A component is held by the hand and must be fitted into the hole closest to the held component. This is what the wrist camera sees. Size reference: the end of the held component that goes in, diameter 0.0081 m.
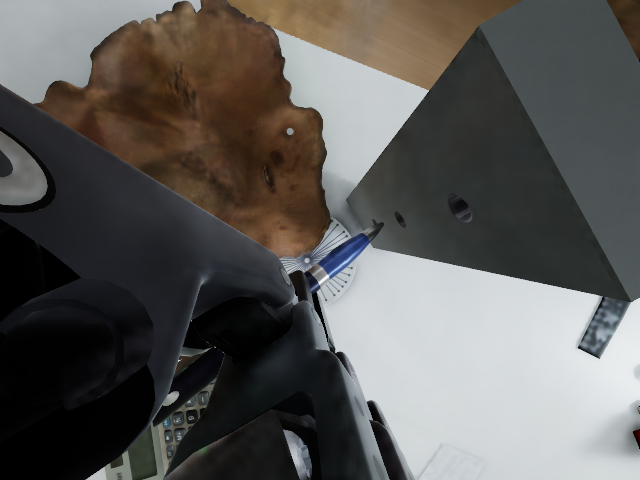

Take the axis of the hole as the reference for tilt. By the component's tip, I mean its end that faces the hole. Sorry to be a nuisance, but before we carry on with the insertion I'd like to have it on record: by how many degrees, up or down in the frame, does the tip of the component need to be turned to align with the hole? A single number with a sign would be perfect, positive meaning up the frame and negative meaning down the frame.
-8°
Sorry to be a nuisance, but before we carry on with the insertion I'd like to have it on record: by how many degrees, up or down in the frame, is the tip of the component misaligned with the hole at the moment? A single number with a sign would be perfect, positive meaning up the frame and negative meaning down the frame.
+8°
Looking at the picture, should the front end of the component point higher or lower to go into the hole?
lower
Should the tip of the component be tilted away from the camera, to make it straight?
No
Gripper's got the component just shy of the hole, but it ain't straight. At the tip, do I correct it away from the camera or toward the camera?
Toward
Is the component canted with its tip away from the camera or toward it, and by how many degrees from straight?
Tip away from the camera, 20°
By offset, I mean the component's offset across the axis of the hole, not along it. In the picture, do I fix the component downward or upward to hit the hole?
Fix it downward in the picture.
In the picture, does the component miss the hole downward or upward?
It misses upward in the picture.
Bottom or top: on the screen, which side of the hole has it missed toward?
top
